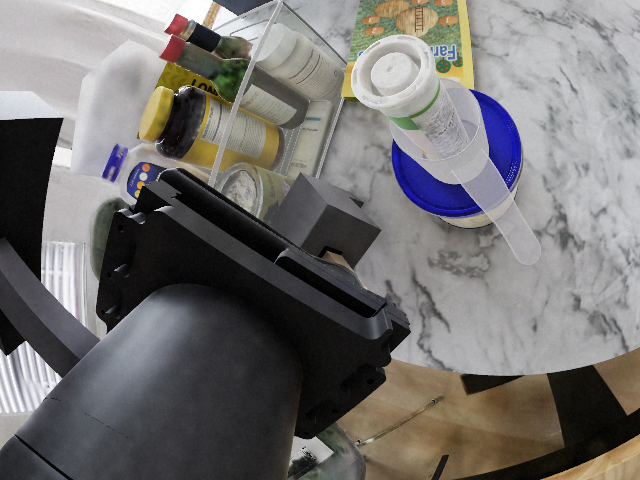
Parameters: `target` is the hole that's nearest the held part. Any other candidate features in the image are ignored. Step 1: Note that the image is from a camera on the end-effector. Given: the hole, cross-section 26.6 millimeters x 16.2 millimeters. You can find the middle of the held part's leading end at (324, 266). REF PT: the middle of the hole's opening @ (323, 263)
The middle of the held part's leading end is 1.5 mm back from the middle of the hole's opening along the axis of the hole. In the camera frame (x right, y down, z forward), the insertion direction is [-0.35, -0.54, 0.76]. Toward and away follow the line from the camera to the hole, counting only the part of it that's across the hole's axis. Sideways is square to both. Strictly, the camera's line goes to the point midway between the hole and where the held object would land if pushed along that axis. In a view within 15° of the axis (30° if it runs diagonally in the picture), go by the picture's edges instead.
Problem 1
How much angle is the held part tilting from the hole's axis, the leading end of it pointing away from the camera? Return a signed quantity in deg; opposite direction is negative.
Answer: -3

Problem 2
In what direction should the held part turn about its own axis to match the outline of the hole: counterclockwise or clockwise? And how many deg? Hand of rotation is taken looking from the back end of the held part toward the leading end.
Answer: counterclockwise, 1°

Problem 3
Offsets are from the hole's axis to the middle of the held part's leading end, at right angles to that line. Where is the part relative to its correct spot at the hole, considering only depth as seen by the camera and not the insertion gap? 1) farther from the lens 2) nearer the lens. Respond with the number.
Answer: 1

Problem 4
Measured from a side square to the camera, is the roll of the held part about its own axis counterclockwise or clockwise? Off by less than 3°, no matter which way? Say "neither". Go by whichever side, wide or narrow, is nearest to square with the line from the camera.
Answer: counterclockwise

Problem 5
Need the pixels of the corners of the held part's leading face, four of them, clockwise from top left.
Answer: (326, 250), (341, 255), (322, 281), (307, 278)

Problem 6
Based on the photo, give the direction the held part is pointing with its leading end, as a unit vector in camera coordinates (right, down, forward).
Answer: [-0.40, -0.55, 0.73]

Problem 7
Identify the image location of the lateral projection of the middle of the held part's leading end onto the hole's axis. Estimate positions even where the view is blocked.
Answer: (324, 264)

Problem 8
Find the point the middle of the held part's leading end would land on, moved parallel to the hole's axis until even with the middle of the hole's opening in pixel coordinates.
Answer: (323, 265)
